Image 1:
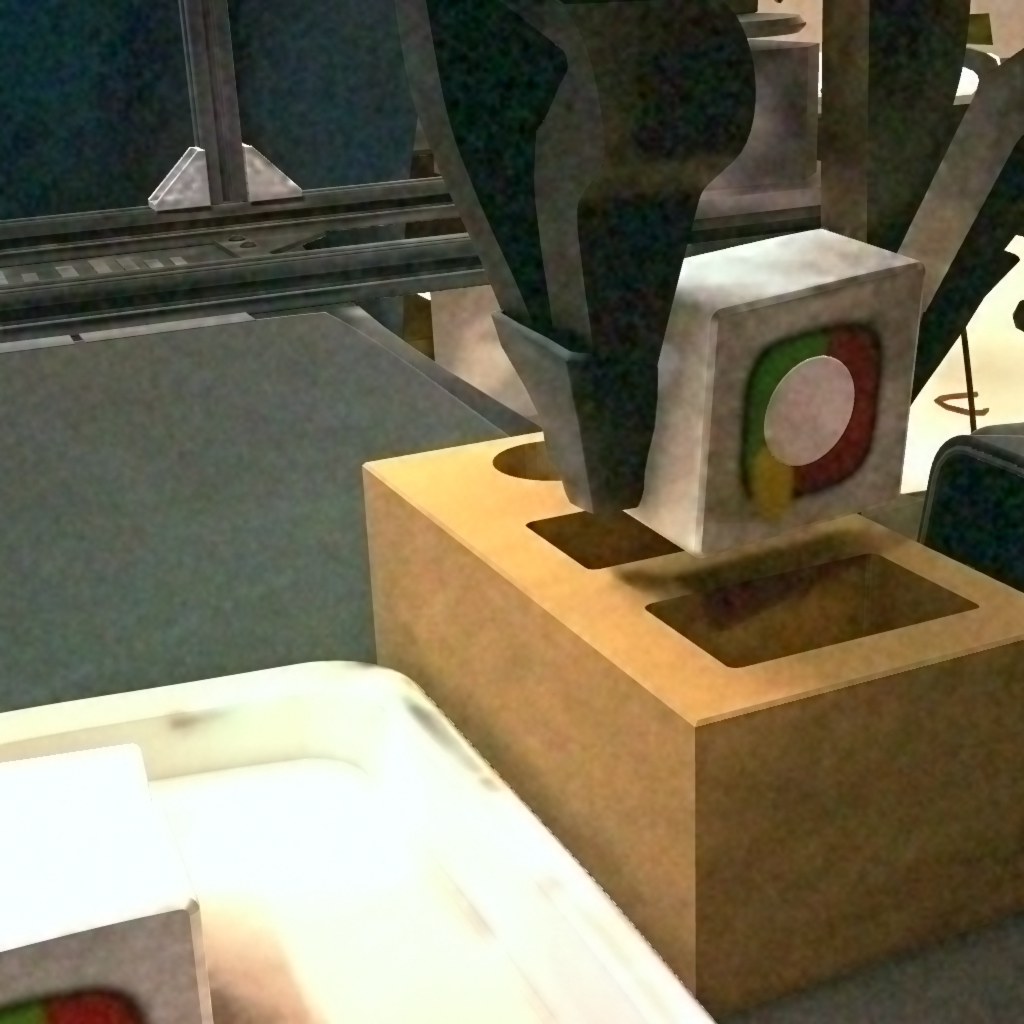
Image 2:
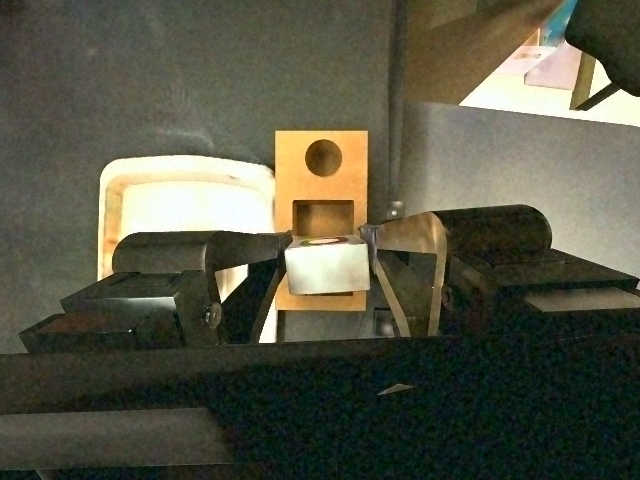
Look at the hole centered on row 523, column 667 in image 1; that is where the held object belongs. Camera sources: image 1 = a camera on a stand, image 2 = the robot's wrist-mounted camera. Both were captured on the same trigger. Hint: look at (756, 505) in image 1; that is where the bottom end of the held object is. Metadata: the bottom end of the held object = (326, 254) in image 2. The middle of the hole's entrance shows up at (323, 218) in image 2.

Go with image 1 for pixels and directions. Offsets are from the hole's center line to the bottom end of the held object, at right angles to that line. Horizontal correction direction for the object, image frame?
left

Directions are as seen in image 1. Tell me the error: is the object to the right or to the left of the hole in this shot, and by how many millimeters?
To the right, 13.5 millimeters

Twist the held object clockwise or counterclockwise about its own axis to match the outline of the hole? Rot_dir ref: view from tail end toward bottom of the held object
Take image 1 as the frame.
Clockwise

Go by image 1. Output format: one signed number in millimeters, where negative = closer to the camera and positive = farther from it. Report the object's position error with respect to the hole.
-18.3

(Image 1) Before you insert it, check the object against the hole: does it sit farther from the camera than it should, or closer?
Closer

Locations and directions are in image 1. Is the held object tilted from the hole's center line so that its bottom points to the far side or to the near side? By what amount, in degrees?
Far side, 5°

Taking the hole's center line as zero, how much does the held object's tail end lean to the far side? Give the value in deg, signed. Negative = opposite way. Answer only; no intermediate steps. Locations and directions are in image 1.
-5

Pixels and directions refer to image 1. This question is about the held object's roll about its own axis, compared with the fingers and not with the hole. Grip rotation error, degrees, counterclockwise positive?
+2°

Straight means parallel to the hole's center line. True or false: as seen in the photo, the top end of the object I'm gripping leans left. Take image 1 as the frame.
False

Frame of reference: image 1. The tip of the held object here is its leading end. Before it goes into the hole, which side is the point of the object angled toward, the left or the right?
It's angled toward the left.
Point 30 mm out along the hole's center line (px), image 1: (665, 340)
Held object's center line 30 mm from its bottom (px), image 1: (768, 308)
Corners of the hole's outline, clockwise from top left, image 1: (521, 523), (733, 481), (815, 522), (590, 571)
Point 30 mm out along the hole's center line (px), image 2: (323, 213)
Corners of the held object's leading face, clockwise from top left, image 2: (293, 239), (355, 234), (357, 268), (297, 273)
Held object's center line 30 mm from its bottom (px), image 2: (326, 266)
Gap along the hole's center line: 9.6 mm
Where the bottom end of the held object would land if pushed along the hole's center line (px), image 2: (325, 252)
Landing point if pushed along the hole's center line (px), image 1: (755, 565)
